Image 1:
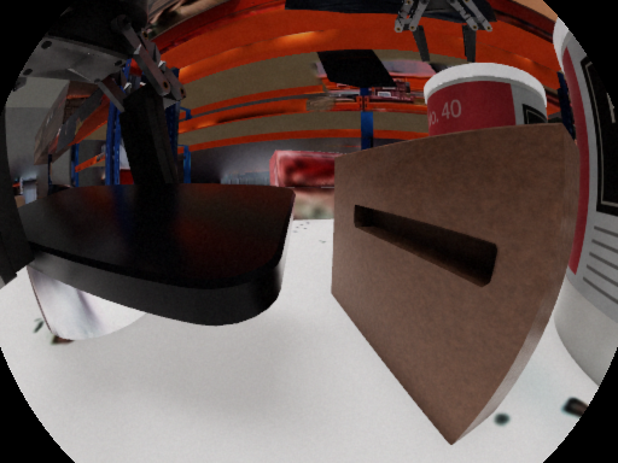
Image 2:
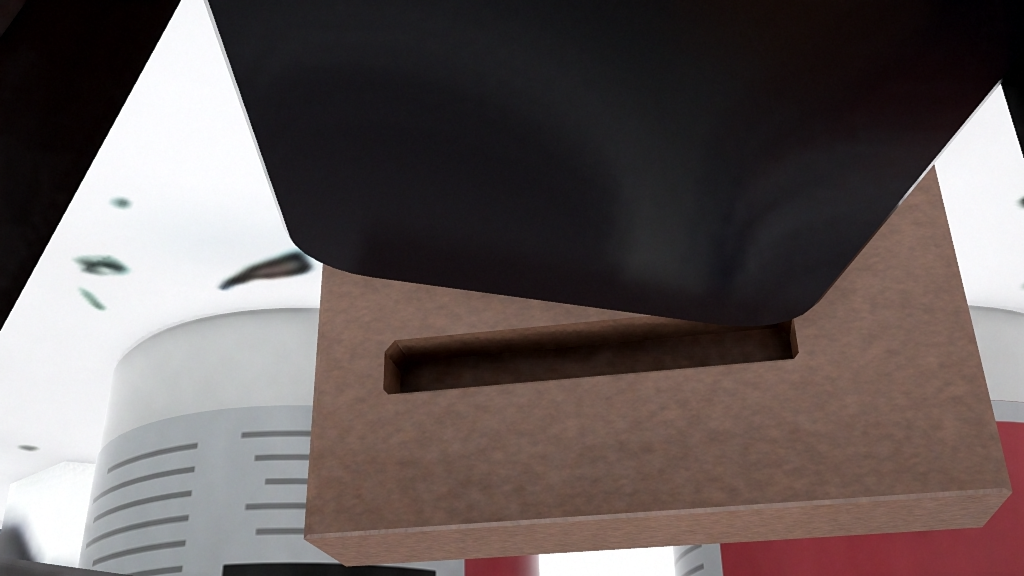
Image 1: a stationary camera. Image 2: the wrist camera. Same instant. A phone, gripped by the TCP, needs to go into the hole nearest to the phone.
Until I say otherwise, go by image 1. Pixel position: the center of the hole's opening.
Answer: (400, 232)

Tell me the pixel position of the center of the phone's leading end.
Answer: (291, 226)

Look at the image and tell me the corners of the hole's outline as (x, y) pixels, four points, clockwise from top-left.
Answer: (354, 204), (498, 244), (487, 290), (353, 226)

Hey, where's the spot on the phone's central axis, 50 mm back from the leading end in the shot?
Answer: (146, 216)

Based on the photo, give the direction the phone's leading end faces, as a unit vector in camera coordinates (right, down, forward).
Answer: [1.00, 0.07, 0.03]

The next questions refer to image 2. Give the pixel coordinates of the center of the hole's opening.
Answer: (583, 349)

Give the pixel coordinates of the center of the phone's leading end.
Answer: (545, 275)

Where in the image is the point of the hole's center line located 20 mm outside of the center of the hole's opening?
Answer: (568, 304)

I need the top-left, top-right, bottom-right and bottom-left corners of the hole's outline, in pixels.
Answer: (385, 341), (791, 302), (799, 358), (382, 395)

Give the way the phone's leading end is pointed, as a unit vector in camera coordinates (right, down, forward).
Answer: [-0.05, 0.39, 0.92]

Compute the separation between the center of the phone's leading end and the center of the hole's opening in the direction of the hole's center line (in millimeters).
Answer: 39.1 mm

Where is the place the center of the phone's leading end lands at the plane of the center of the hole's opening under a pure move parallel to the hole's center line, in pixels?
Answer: (578, 369)

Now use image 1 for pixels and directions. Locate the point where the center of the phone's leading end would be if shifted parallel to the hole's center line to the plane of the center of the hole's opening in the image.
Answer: (403, 221)

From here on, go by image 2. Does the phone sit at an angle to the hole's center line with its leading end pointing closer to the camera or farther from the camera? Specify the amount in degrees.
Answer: farther, 7 degrees

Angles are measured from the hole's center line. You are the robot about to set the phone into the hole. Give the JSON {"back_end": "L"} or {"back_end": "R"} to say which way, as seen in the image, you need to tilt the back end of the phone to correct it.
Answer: {"back_end": "L"}

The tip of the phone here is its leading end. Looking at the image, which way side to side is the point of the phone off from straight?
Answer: Left

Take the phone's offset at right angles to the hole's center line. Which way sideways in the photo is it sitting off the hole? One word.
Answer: left

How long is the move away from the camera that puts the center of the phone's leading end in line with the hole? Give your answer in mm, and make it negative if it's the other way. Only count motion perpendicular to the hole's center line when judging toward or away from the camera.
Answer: 3.5

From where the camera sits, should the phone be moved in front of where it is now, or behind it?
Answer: behind

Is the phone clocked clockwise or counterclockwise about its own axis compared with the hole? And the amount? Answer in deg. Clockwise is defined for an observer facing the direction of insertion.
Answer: clockwise, 9 degrees

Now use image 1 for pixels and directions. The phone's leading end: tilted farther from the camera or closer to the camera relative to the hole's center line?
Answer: closer

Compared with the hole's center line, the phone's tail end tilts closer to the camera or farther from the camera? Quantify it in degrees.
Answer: farther, 12 degrees
